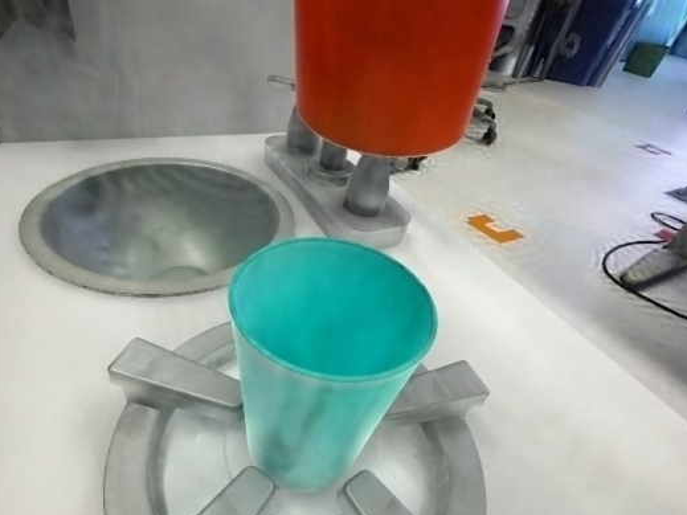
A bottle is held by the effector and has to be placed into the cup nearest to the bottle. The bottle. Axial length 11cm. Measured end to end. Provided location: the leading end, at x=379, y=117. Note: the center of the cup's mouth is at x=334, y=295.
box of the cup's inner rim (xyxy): [235, 239, 432, 374]
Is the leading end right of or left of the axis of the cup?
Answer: right
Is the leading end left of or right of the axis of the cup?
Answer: right
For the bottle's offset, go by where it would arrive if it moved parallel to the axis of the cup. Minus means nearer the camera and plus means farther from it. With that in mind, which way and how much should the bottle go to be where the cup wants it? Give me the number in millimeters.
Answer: -19.6 mm
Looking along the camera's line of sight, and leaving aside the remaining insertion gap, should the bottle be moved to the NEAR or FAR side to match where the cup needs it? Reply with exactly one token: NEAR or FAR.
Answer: NEAR
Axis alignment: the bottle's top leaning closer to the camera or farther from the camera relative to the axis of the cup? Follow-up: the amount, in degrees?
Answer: 7.0 degrees closer
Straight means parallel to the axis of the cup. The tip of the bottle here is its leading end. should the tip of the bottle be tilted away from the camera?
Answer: no
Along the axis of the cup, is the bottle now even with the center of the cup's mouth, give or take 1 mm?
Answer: no
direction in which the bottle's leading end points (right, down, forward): [-0.07, 0.63, 0.78]
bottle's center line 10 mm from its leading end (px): x=390, y=62
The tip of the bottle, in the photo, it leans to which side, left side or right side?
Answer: right
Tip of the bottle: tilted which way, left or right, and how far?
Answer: 1.9° to the right
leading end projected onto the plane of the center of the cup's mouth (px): x=348, y=250
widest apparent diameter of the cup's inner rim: 201 px
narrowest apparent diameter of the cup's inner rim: 132 px
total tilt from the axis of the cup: 7.3 degrees
